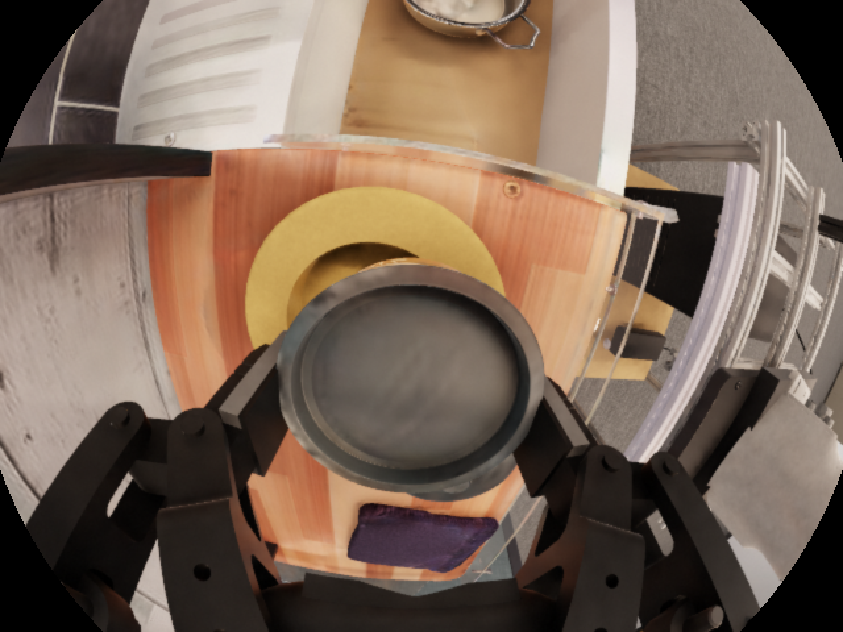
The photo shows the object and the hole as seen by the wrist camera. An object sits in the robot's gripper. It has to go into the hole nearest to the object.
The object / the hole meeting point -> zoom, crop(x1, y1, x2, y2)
crop(200, 100, 620, 520)
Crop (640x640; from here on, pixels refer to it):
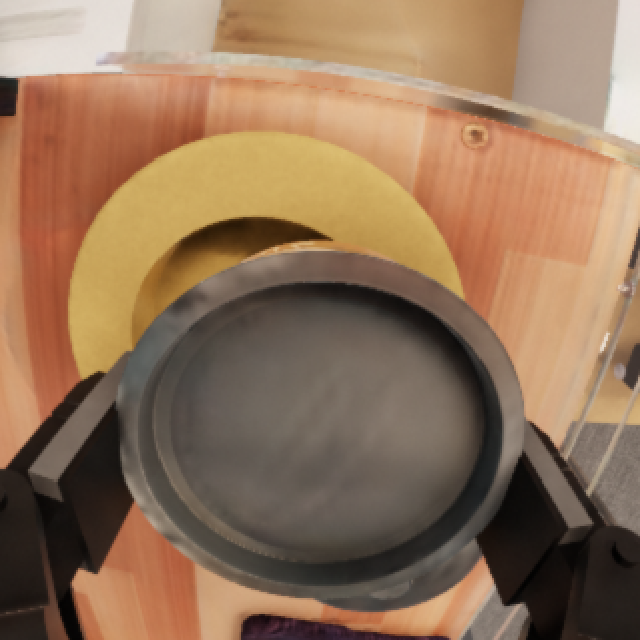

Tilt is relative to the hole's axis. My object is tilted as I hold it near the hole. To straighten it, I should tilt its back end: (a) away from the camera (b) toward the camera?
a

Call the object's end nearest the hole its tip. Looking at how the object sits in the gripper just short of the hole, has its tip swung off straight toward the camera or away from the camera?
Its tip has swung 3° away from the camera.
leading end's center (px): (318, 382)
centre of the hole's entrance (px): (258, 351)
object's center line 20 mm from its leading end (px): (318, 431)
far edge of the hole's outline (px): (246, 457)
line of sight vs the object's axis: 25 deg
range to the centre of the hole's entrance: 11.5 cm
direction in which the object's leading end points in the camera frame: [-0.04, -0.32, 0.95]
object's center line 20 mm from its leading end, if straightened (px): (318, 436)
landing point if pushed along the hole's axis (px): (319, 353)
